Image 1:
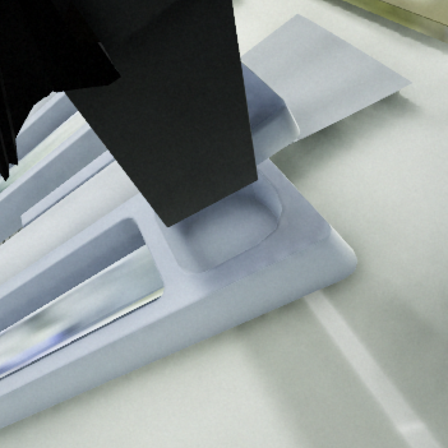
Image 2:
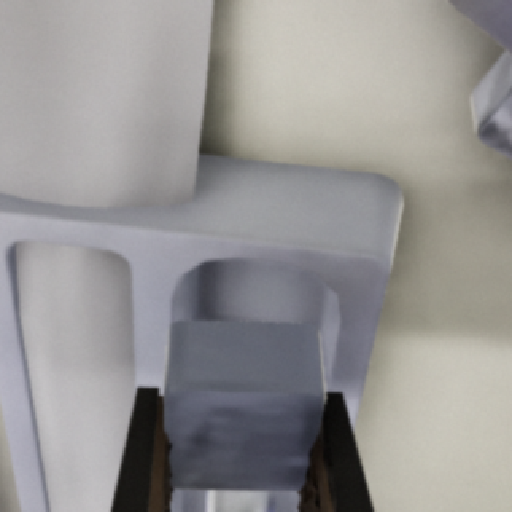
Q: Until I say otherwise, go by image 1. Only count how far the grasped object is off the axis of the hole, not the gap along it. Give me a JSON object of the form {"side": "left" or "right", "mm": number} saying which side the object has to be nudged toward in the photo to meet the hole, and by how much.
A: {"side": "left", "mm": 16.8}
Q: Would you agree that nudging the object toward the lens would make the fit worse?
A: No
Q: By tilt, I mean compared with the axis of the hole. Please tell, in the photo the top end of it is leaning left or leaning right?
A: left
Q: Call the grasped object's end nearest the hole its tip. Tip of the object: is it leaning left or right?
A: Right.
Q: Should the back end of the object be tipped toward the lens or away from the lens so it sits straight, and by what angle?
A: Away from the lens, 8°
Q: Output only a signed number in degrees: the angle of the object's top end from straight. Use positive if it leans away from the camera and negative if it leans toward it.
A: -8
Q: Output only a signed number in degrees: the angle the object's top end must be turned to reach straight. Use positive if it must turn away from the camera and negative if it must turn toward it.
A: 8
